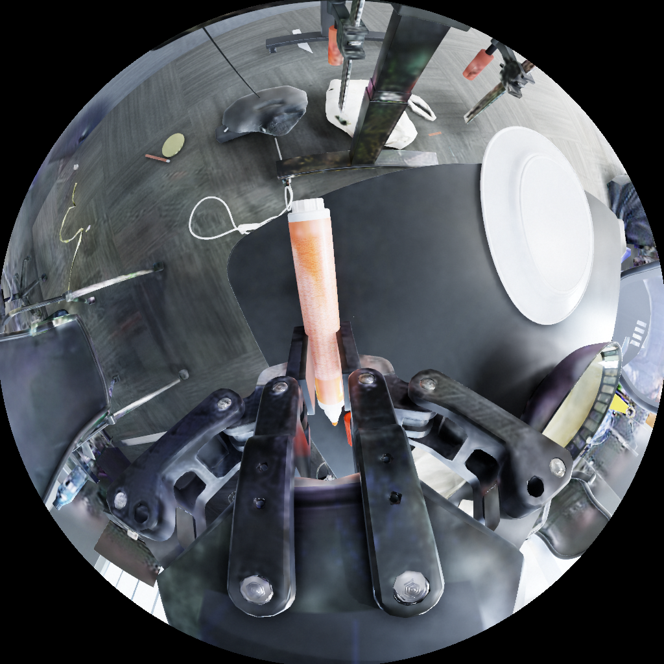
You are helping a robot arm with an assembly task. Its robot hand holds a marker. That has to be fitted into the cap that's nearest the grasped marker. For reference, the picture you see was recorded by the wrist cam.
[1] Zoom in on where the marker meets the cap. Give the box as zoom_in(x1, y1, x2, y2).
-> zoom_in(280, 390, 390, 500)
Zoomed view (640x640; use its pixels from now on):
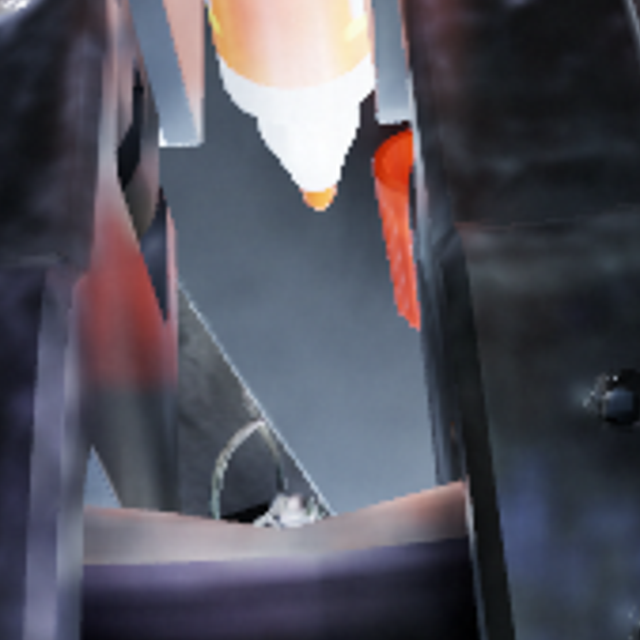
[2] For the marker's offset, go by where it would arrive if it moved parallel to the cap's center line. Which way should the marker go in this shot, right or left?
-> It should go right.
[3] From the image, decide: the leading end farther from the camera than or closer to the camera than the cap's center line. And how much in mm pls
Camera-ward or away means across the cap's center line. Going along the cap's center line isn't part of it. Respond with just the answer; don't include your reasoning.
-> closer, 18 mm
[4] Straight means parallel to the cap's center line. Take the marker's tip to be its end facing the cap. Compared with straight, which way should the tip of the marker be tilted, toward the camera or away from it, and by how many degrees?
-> Toward the camera, 14°
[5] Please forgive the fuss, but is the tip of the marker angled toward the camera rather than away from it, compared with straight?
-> No
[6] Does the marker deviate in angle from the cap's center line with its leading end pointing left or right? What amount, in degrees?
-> left, 1 degree
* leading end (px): (320, 207)
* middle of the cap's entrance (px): (428, 158)
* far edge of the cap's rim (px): (424, 132)
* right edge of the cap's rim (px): (472, 153)
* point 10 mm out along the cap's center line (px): (423, 97)
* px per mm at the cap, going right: 7.8
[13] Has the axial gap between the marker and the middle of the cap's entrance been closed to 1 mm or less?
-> no
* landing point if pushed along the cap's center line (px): (328, 266)
